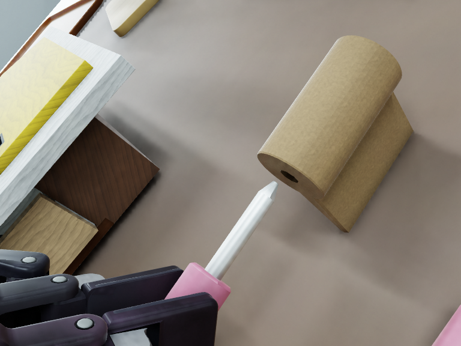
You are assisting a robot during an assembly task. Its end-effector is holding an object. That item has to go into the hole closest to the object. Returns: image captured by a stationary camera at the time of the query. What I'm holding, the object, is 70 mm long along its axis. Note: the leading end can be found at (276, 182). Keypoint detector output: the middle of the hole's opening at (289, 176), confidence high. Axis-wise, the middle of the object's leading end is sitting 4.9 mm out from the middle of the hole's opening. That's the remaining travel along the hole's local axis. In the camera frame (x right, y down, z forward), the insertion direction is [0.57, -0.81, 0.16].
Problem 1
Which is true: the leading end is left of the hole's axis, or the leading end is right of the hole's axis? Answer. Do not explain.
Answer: left
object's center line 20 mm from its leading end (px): (246, 225)
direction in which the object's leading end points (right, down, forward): [0.57, -0.80, 0.17]
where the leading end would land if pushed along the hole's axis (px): (283, 172)
